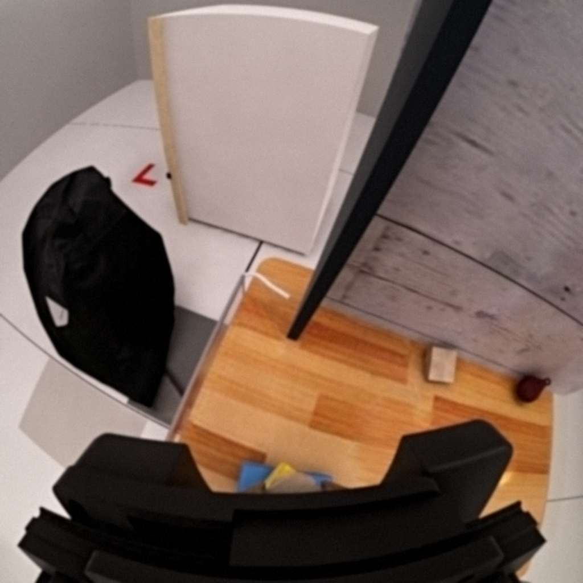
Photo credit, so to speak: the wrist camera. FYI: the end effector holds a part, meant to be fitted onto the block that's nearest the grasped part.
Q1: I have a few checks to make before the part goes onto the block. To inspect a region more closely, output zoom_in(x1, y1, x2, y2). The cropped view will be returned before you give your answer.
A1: zoom_in(190, 423, 350, 583)
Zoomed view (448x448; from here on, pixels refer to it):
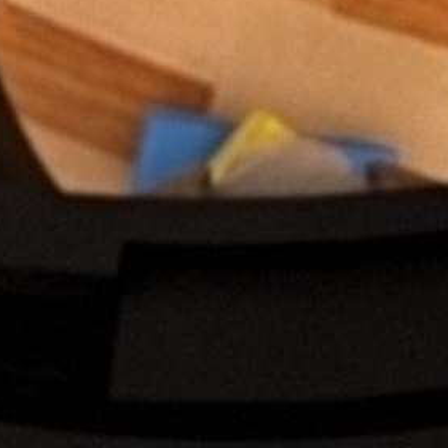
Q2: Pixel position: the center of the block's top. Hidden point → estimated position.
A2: (285,213)
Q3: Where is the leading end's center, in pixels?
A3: (290,206)
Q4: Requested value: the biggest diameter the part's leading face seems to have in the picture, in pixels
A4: 153 px
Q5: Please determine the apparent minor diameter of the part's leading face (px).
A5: 138 px
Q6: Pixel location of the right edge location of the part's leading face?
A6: (366,204)
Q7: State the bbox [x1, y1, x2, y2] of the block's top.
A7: [176, 114, 391, 308]
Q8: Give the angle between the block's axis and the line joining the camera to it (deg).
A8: 12.7 degrees
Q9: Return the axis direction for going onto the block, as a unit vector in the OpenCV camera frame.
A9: [-0.12, 0.51, 0.85]
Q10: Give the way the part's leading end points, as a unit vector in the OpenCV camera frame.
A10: [0.00, 0.53, 0.85]
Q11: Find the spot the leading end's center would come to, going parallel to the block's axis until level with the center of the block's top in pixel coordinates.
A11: (286,201)
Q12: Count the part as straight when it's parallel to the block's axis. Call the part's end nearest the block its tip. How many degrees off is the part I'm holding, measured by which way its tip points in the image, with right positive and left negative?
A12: 7.0°
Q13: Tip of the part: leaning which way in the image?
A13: Right
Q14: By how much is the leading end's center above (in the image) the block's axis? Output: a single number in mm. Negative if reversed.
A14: 2.8
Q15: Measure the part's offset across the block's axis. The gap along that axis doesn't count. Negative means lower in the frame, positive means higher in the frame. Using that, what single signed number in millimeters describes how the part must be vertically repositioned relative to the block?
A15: -2.8 mm
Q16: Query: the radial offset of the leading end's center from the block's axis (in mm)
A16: 2.8 mm
